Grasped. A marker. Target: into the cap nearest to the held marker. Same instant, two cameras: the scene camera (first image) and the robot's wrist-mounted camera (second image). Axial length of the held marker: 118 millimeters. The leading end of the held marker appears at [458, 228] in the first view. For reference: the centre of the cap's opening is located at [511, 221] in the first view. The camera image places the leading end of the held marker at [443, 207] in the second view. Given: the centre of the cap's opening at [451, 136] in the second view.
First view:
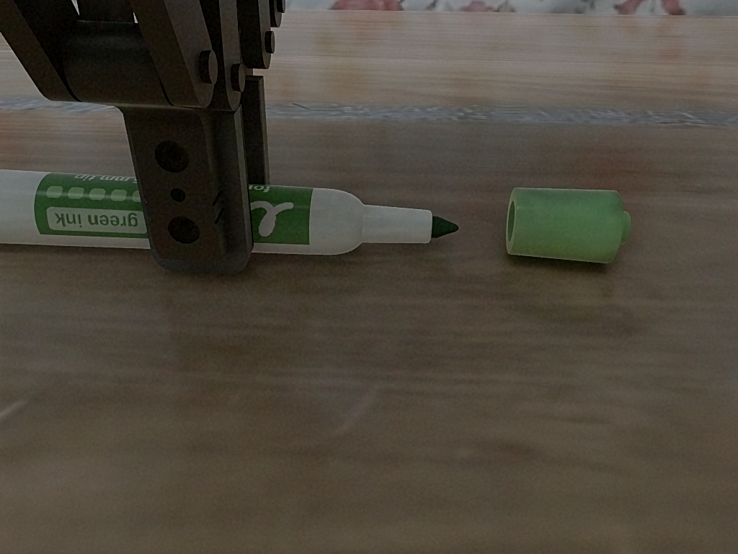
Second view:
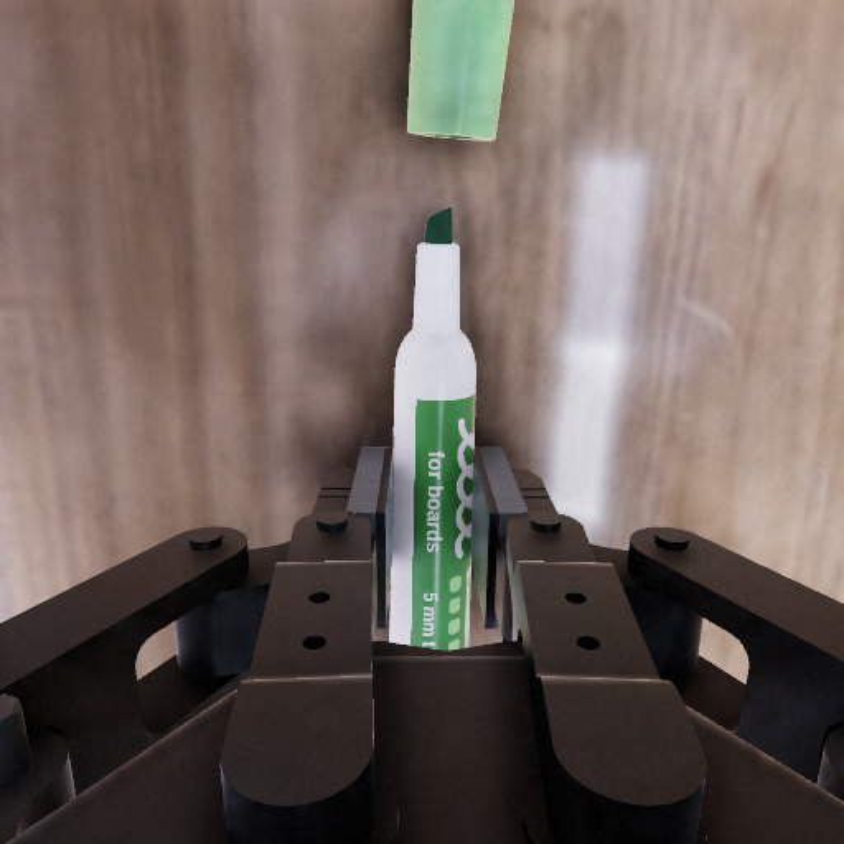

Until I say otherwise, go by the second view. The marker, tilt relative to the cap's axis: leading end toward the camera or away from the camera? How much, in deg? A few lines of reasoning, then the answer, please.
If it were straight, the marker would be seen about 92° from end-on
It's seen about 91° from end-on
Its tail end leans 92 - 91 = 1° toward the camera, so its leading end points away from the camera
Answer: away, 1°

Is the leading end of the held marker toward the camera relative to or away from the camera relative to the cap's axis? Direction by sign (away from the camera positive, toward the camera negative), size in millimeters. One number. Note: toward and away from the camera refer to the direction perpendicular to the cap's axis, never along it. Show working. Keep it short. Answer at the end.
The second view: leading end at [443, 207], cap at [451, 136]
The first view: leading end at [458, 228], cap at [511, 221]
Let g be the gap along the axis, d the offset away from the second view's camera, and s the offset to the right in the second view
s ≈ -0.1 mm
In the second view it looks 12.4 mm out along the axis: 1.0 g + 0.05 d = 12.4
In the first view it looks 2.4 mm across the axis (down is positive): 0.91 d + 0.41 s = 2.4
Solving: g = 12.3 mm, d = 2.7 mm
Answer: 2.7

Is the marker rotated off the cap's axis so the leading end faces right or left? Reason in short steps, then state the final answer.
Leading end at [443, 207]
50 mm back along its center line: [437, 460]
If it were straight, that would be at [420, 458]
The difference has a component of 16.8 px right
At about 4.85 px/mm, that's 16.8 / 4.85 = 3.5 mm
Its tail end leans asin(3.5 / 50) = 4° that way, so its leading end points left
Answer: left
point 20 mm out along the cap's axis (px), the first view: [426, 216]
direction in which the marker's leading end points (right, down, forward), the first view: [1.00, 0.05, -0.02]
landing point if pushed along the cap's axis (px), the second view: [450, 137]
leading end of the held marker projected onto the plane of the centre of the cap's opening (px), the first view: [509, 231]

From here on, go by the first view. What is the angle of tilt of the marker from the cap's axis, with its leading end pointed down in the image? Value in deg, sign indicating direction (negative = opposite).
-1

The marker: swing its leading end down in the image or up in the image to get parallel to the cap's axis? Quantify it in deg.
down, 1°
